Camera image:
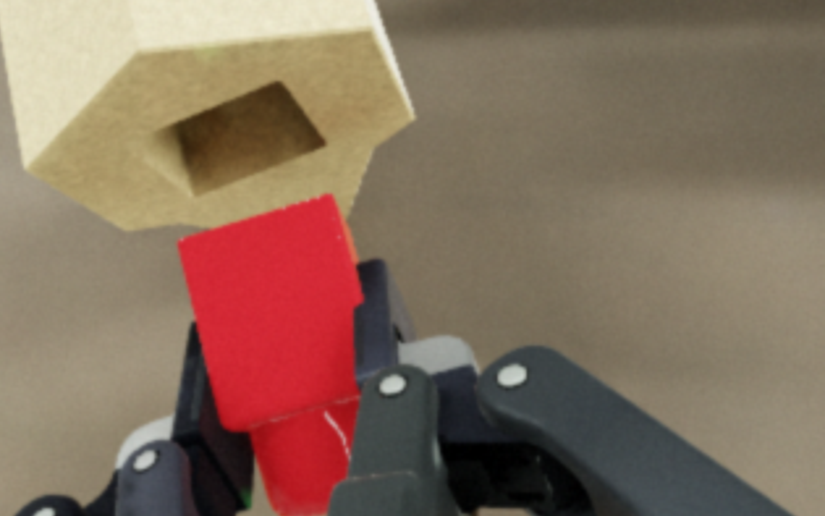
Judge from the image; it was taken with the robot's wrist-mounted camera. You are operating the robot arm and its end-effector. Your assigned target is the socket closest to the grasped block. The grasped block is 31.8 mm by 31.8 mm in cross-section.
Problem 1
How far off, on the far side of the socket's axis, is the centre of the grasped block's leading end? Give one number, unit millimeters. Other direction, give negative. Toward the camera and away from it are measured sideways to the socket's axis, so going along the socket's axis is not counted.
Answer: -2.5

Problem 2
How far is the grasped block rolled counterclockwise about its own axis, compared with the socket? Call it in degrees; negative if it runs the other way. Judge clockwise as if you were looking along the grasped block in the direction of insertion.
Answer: -7

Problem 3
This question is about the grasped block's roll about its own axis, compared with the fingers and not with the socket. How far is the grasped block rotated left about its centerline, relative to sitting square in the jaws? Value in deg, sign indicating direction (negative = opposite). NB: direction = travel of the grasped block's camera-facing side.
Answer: -7

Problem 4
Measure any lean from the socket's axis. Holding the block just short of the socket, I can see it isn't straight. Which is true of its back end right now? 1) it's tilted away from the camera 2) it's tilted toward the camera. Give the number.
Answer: 1

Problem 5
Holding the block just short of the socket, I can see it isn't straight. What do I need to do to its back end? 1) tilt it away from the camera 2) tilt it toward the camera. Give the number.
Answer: 2

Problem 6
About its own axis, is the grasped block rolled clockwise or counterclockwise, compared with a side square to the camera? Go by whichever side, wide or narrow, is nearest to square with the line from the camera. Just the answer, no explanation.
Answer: Counterclockwise

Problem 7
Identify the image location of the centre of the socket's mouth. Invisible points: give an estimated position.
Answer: (231, 144)

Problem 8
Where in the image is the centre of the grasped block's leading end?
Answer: (268, 233)

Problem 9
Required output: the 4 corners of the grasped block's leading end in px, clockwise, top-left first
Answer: (174, 239), (331, 191), (349, 228), (214, 269)

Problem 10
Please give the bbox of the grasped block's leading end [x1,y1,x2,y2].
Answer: [174, 191, 349, 269]

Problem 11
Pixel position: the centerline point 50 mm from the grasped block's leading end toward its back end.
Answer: (332, 473)

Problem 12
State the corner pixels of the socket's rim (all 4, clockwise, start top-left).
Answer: (122, 144), (280, 79), (328, 145), (192, 198)

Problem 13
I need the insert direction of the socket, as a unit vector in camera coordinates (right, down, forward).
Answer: [-0.25, -0.90, 0.35]

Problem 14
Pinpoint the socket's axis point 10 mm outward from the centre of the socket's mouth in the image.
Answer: (242, 184)

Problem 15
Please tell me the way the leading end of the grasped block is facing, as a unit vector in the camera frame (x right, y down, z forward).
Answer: [-0.25, -0.94, 0.24]

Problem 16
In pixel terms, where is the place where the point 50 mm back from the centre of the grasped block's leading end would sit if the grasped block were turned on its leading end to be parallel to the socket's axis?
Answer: (332, 471)

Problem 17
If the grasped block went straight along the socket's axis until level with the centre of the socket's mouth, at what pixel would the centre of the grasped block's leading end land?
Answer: (241, 136)
